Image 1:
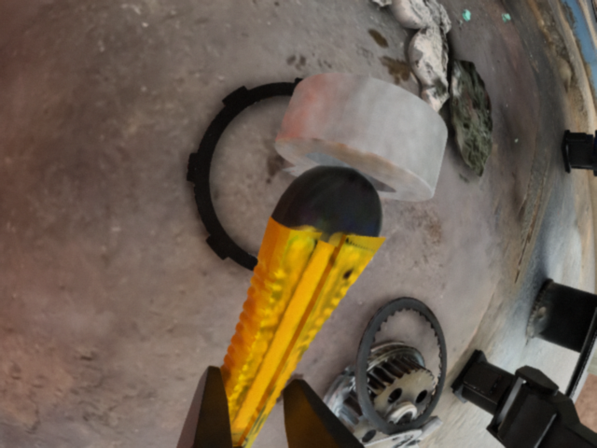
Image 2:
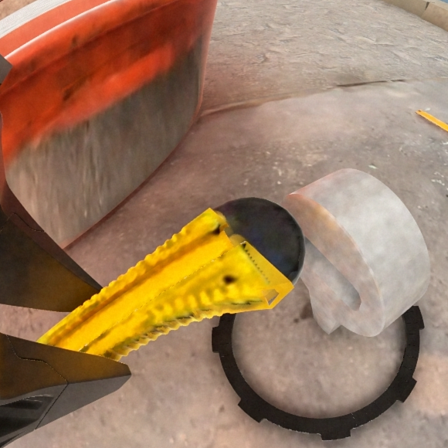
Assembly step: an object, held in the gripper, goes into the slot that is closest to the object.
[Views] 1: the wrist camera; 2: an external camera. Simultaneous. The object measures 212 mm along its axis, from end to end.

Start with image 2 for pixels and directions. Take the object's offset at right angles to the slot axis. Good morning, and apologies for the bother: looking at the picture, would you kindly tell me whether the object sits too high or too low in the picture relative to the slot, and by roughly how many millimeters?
Too high, by 21.7 mm

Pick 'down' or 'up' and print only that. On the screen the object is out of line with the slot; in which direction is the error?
up

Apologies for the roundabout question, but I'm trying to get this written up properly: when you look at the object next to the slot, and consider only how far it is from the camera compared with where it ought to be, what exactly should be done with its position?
Move it farther from the camera

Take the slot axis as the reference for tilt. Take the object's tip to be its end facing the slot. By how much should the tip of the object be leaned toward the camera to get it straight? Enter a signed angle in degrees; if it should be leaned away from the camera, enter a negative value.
-6°
